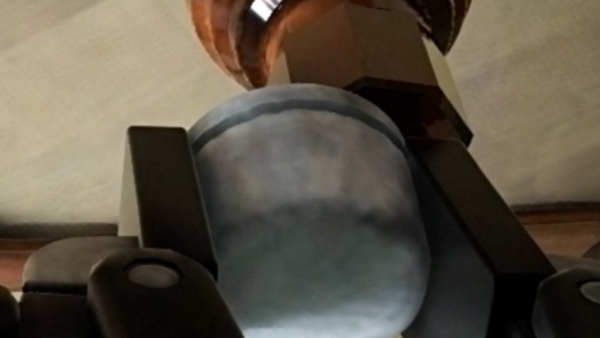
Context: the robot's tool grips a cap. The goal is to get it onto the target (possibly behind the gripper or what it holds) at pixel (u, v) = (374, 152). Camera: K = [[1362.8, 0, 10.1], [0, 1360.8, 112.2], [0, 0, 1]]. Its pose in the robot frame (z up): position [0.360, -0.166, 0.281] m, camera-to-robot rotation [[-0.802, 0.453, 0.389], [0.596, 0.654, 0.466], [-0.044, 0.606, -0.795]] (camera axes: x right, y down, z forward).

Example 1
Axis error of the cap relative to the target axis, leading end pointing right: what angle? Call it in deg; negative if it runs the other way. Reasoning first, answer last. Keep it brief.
Leading end at [286, 176]
20 mm back along its center line: [308, 292]
If it were straight, that would be at [307, 290]
The difference has a component of 0.2 px right
At about 9.02 px/mm, that's 0.2 / 9.02 = 0.0 mm
Its tail end leans asin(0.0 / 20) = 0° that way
Final answer: 0
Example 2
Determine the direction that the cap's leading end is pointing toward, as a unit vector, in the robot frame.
[0.00, -0.02, -1.00]
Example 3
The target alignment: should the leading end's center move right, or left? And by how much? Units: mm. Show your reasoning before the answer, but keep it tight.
Leading end at [286, 176], target at [374, 152]
Gap along the axis ≈ 5.0 mm
Pushed straight on, it lands at [282, 151]
Its miss has a component of 89.7 px left
Scale that way ≈ 8.06 px/mm
Offset = 89.7 / 8.06 = 11.1 mm
Final answer: Right, 11.1 mm
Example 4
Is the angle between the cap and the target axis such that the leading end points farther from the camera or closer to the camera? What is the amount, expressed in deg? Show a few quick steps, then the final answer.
If it were straight, the cap would be seen about 41° from end-on
It's seen about 42° from end-on
Its tail end leans 42 - 41 = 1° farther from the camera, so its leading end points closer to the camera
Final answer: Closer, 1°
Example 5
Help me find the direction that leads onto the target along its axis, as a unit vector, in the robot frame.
[0.00, 0.00, -1.00]
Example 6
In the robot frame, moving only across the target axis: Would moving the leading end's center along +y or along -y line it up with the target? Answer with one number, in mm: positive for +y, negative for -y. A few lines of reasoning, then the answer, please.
Move right ≈ 11.1 mm, along [-0.95, 0.33, 0.00]
Move farther from the camera ≈ 3.4 mm, along [0.33, 0.95, 0.00]
y: 11.1 × 0.33 + 3.4 × 0.95 = 6.9 mm
Final answer: 6.9
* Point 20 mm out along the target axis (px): [403, 261]
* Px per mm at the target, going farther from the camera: 6.0
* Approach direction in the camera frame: [0.04, -0.61, 0.79]
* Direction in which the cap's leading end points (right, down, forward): [0.04, -0.62, 0.78]
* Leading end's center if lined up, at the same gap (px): [381, 178]
